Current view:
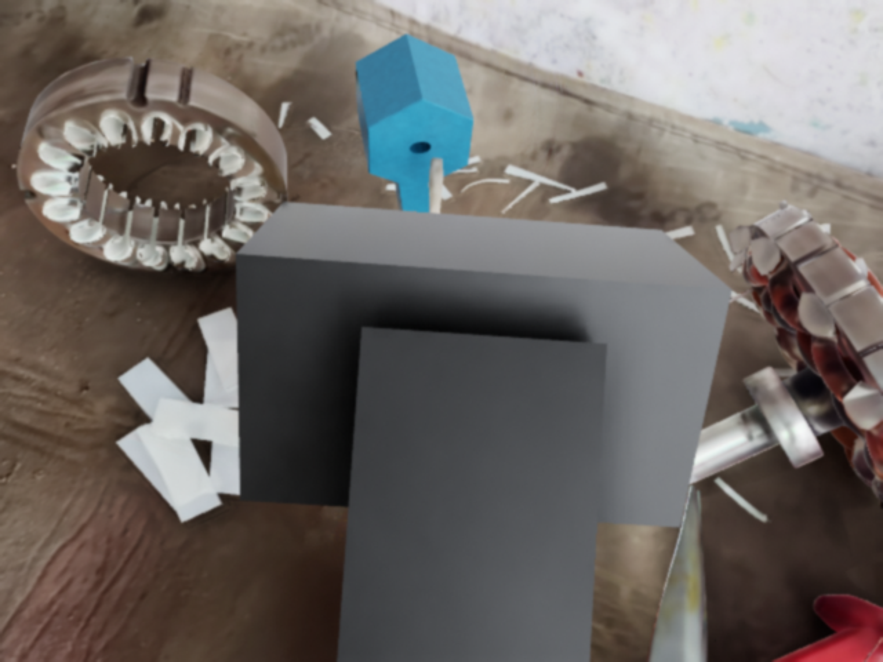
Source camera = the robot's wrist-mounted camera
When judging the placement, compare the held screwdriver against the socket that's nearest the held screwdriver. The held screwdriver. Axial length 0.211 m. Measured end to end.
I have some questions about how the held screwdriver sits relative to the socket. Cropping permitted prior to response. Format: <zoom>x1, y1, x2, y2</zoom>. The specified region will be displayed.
<zoom>370, 80, 510, 220</zoom>
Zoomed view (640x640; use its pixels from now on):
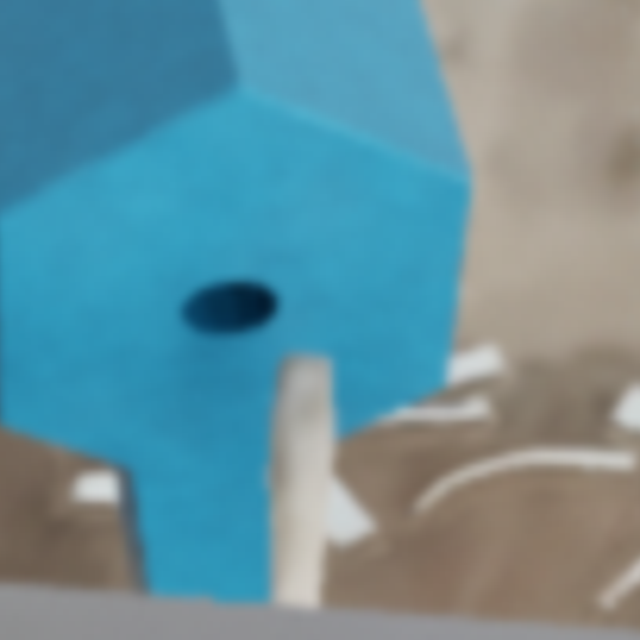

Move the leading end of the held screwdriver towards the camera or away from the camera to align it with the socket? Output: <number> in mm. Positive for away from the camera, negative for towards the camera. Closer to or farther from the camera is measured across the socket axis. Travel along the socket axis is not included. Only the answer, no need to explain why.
2.8

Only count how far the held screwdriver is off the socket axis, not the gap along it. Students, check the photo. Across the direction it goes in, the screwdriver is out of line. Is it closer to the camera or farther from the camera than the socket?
Closer

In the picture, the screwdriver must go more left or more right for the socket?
More left

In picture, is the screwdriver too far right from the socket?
Yes

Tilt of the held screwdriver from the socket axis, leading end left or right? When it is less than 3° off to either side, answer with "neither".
right

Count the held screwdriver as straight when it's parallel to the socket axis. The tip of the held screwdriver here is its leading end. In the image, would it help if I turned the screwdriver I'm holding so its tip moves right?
No

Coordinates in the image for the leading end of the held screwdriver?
(305, 356)

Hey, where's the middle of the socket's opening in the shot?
(229, 308)

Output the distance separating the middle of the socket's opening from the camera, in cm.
27.8 cm

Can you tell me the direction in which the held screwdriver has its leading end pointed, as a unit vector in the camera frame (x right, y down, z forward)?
[0.03, -0.85, 0.52]

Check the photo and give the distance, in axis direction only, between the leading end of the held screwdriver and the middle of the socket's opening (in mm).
9.6 mm

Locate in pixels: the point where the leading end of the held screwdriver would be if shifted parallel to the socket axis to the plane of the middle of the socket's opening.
(283, 267)
